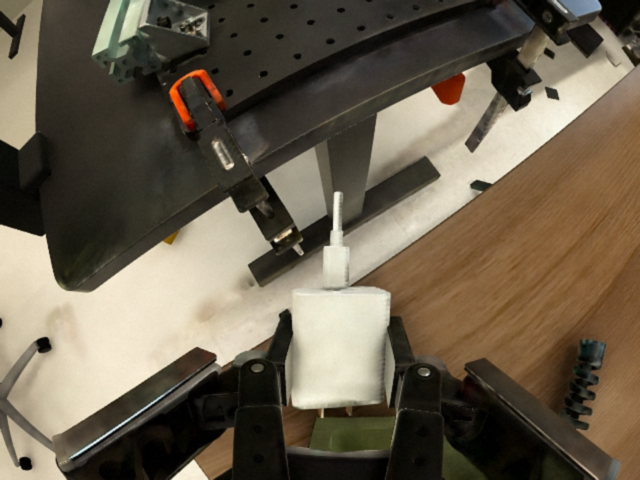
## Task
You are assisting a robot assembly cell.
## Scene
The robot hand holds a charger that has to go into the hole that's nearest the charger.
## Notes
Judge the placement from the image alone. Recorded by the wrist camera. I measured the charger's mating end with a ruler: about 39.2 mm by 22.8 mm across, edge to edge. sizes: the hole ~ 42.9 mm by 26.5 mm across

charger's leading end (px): [335, 414]
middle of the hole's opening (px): [375, 439]
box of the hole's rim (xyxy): [328, 427, 427, 451]
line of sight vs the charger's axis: 63°
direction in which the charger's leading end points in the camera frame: [-0.02, 1.00, -0.06]
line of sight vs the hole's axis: 67°
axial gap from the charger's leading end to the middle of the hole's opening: 14.3 mm
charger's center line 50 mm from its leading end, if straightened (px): [336, 304]
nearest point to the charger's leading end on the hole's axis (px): [377, 411]
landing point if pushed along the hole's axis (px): [334, 442]
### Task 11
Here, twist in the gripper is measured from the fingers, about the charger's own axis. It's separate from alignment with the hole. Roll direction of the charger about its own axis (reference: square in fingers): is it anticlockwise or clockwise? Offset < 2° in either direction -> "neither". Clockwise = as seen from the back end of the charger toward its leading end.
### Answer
anticlockwise
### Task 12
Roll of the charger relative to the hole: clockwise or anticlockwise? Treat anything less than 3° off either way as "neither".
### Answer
anticlockwise
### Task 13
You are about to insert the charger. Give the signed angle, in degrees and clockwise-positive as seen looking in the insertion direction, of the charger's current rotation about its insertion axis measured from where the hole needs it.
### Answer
-15°
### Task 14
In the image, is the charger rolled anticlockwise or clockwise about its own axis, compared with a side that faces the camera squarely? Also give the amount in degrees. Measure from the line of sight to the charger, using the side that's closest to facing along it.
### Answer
anticlockwise, 14°
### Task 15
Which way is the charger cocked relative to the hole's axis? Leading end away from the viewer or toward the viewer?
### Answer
away
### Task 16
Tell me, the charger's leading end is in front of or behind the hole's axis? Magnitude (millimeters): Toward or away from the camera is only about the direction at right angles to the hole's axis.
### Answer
in front, 5.0 mm
